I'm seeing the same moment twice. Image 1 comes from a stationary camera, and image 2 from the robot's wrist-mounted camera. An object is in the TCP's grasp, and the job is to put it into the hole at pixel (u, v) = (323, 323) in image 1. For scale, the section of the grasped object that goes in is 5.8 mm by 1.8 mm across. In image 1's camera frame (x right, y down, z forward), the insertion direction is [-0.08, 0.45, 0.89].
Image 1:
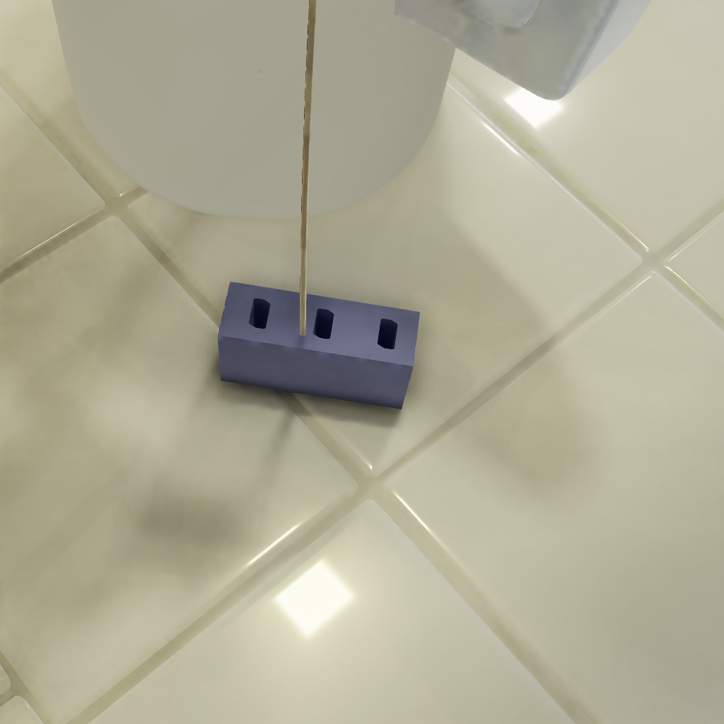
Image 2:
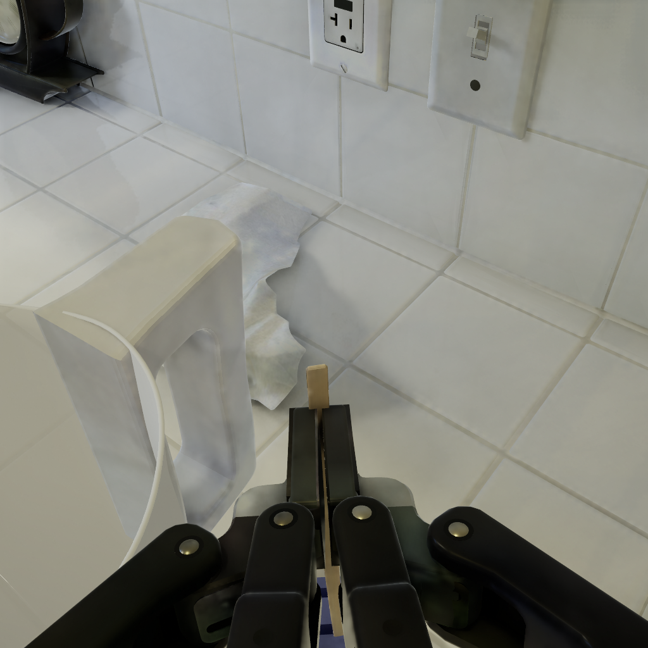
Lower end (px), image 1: x=303, y=327
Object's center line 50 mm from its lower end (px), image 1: x=309, y=205
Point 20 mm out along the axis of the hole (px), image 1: x=328, y=282
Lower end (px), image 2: x=339, y=634
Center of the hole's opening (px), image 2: x=327, y=629
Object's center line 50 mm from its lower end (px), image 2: x=335, y=586
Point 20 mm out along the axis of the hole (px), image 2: x=326, y=610
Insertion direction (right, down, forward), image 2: [0.03, 0.70, 0.71]
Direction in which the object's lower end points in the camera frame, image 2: [0.05, 0.69, 0.72]
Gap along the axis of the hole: 5.8 mm
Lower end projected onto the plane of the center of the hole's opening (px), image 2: x=339, y=639
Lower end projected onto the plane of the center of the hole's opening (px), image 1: x=302, y=338
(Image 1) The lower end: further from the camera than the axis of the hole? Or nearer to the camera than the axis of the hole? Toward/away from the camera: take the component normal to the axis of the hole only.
Nearer
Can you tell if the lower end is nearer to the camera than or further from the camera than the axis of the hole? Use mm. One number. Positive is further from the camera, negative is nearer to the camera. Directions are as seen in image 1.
-4.8
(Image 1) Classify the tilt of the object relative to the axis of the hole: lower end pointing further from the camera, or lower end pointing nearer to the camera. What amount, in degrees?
Nearer, 1 degree
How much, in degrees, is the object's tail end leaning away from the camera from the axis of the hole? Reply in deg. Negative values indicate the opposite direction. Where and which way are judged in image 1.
1
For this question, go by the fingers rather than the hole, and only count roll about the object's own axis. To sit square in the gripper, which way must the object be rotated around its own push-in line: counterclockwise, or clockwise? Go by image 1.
It must be rotated clockwise, by 6 degrees.
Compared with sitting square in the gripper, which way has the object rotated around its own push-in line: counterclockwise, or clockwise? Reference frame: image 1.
It has rotated counterclockwise, by 6 degrees.
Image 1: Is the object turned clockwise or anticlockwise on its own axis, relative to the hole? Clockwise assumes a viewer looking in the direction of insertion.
Anticlockwise
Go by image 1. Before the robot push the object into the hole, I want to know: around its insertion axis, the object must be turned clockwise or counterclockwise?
Clockwise
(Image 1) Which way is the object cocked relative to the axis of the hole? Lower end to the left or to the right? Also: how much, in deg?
Right, 1 degree
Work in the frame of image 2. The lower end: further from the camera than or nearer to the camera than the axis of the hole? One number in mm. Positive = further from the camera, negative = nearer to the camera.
-4.7
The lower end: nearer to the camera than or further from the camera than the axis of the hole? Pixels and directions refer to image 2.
Nearer
